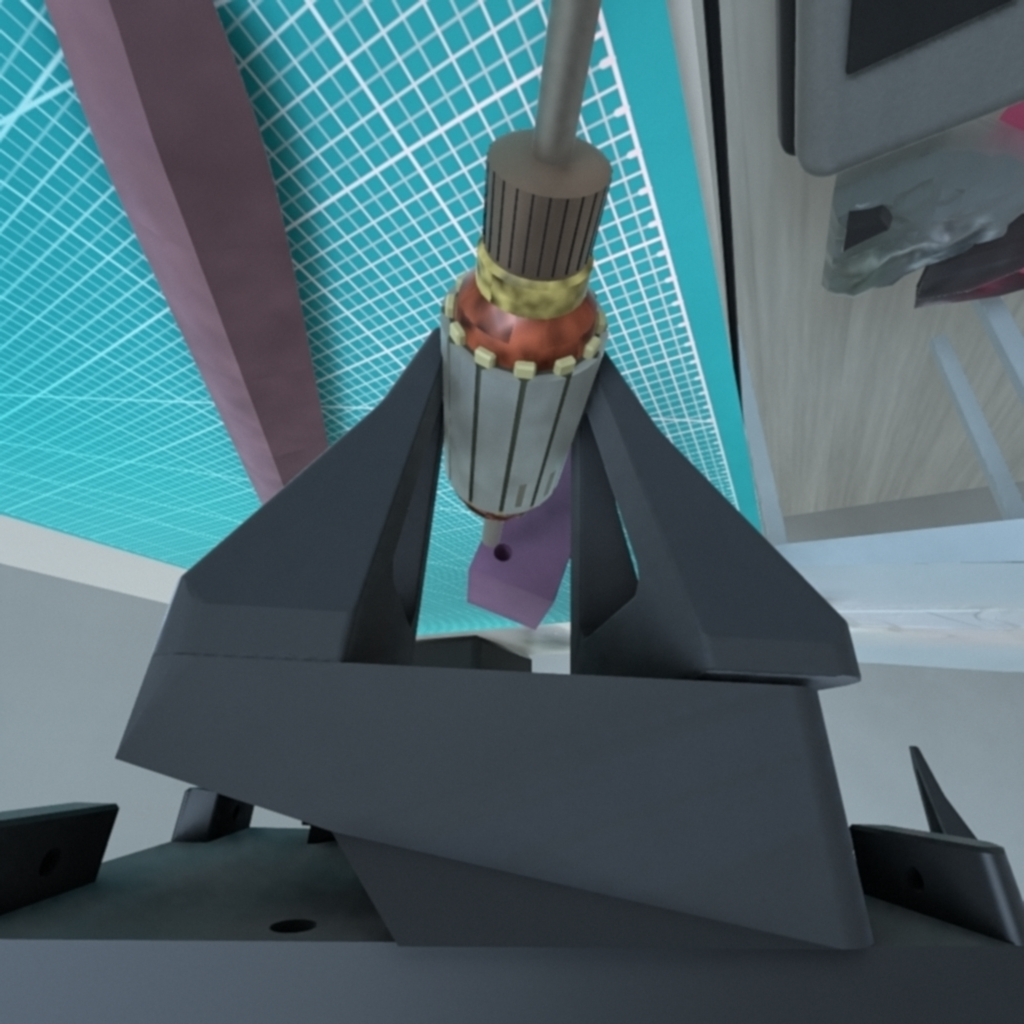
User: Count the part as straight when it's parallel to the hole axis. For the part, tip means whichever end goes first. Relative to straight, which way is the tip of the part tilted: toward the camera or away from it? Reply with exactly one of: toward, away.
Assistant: toward
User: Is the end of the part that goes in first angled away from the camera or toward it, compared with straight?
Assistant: toward
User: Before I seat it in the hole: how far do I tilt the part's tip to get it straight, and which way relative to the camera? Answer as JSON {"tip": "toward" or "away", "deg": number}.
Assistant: {"tip": "away", "deg": 4}
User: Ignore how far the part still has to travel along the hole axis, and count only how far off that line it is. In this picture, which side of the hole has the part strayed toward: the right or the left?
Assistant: It has strayed toward the left.
